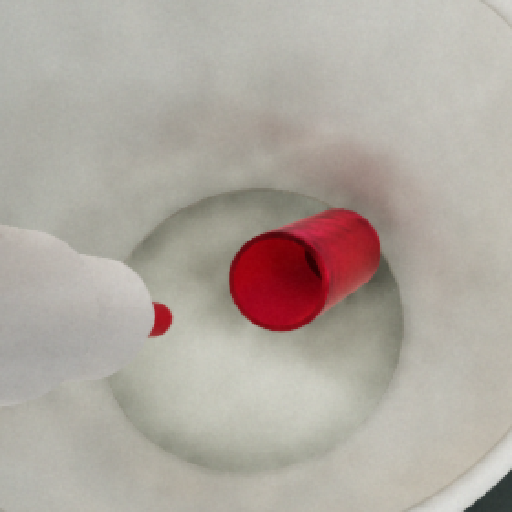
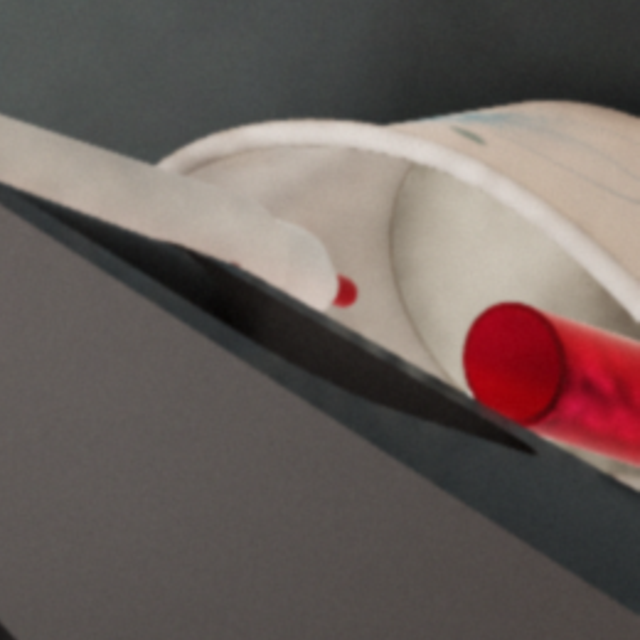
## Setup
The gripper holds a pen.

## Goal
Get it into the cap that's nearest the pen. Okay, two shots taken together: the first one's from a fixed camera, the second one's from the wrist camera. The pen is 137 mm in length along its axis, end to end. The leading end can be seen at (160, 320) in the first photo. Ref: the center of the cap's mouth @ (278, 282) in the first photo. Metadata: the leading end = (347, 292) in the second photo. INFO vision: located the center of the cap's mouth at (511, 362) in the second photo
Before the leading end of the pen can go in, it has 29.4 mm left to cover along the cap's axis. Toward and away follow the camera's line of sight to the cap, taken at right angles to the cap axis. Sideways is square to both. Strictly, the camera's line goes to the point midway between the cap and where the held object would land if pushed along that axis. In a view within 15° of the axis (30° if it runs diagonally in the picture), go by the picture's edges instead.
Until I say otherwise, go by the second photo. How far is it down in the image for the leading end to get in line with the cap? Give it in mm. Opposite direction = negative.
1.9
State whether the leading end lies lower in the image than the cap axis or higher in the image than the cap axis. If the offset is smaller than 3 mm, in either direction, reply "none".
none
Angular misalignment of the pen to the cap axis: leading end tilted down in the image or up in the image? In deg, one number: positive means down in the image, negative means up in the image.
-1
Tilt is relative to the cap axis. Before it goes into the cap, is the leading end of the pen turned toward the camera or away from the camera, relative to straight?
away
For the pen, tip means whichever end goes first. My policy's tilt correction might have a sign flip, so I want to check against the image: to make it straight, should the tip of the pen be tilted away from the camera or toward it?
The tip should be tilted toward the camera.
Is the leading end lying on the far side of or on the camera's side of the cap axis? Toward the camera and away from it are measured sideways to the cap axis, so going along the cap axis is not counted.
camera's side
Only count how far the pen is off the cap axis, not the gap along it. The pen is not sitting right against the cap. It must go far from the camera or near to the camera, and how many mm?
Far from the camera, by 1.7 mm.
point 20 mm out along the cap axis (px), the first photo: (216, 314)
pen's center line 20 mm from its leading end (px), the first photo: (44, 316)
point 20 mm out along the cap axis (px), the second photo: (393, 324)
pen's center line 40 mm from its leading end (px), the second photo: (145, 231)
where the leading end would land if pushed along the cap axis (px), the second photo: (525, 351)
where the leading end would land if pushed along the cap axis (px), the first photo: (265, 271)
